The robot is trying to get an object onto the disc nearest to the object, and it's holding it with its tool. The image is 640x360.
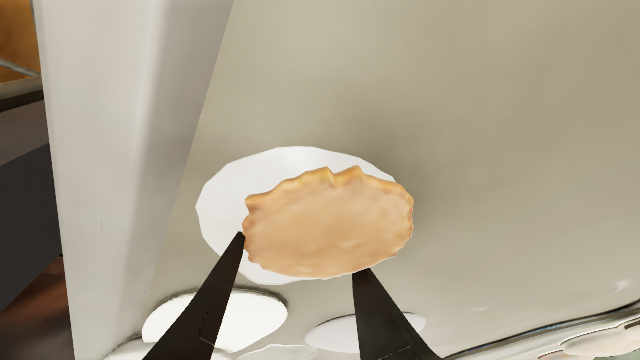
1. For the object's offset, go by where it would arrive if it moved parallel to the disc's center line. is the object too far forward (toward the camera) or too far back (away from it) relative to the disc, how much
too far forward, 22 mm
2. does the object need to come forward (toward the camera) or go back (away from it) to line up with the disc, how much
back, 22 mm
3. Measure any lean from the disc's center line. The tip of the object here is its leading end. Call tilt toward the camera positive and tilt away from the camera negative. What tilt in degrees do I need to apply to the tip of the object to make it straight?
-4°
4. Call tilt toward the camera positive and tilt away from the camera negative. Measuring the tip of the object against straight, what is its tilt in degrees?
+4°
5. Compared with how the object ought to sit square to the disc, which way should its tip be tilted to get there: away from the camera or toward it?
Away from the camera
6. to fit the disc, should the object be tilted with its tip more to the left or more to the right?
left
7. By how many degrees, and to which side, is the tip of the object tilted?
2° to the right
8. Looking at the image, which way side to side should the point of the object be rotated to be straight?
Left
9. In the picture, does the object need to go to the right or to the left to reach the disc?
It needs to go to the left.
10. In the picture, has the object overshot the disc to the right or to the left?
It has overshot to the right.
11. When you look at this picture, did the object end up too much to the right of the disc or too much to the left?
right
